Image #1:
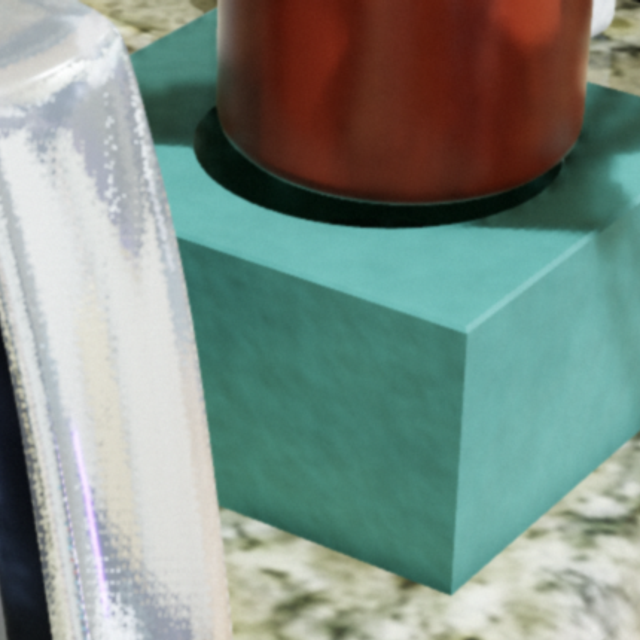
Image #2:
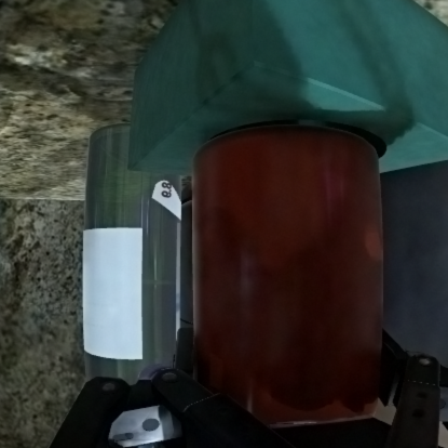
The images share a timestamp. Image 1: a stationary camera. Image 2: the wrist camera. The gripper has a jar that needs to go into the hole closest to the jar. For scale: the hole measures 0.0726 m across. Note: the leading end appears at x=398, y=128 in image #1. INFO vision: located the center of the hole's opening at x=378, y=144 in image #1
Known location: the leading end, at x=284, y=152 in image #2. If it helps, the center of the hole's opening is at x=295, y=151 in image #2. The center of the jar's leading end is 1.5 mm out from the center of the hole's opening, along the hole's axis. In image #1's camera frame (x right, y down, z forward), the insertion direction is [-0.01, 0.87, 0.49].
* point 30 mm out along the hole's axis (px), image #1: x=384, y=2
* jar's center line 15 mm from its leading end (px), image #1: x=401, y=58
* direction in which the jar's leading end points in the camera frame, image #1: [-0.01, 0.86, 0.52]
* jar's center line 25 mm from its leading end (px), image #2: x=287, y=215
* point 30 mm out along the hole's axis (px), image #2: x=296, y=225
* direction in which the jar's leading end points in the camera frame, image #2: [-0.01, -1.00, -0.02]
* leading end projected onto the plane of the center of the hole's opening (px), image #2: x=284, y=148
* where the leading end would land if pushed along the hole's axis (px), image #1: x=398, y=134
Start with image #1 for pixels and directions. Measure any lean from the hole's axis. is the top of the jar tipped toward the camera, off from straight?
yes
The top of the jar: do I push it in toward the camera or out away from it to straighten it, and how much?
Out away from the camera, 2 degrees
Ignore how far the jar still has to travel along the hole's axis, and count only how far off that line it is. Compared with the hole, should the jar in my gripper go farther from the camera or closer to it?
It should go closer to the camera.
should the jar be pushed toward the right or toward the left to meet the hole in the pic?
toward the left
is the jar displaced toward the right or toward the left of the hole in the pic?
toward the right
